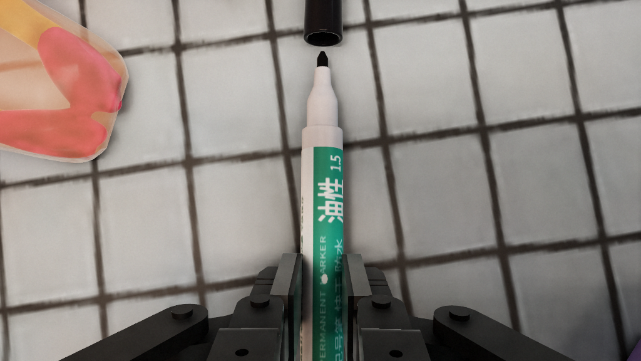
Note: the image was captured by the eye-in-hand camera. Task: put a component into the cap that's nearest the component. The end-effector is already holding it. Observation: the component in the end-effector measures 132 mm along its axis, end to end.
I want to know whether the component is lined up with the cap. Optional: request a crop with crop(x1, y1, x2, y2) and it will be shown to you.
crop(270, 0, 400, 130)
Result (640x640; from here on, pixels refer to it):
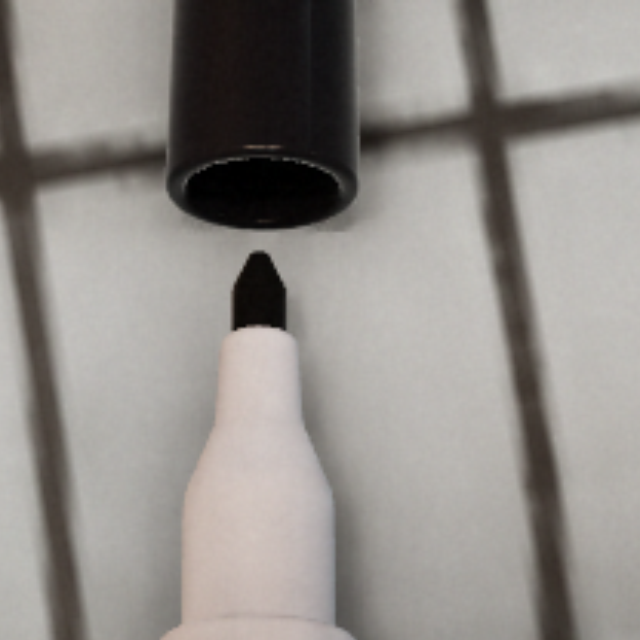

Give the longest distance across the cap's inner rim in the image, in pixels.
153 px

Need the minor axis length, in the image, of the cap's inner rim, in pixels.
64 px

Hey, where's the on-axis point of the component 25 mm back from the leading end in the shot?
x=258, y=562

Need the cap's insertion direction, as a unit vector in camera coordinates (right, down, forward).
[0.01, -0.99, 0.10]

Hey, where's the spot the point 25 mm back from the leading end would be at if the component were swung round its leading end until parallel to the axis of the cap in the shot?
x=255, y=569

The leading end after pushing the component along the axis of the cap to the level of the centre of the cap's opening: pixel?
x=259, y=208

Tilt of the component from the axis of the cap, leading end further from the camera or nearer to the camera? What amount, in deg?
Further, 4°

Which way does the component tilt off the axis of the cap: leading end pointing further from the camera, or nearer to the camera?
Further

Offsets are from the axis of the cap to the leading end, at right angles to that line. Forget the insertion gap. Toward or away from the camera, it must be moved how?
Toward the camera

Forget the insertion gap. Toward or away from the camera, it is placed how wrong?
Too far away from the camera

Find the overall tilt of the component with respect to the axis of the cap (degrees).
4°
